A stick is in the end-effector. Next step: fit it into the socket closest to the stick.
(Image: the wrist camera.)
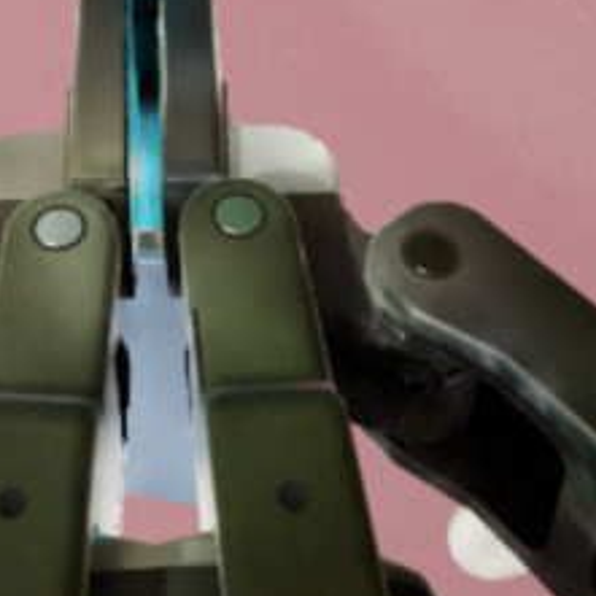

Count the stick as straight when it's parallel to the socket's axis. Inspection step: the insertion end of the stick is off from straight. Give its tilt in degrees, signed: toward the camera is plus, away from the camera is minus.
-12.9°
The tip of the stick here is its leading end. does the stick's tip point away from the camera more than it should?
yes
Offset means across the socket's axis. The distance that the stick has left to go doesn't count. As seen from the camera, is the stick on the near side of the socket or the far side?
far
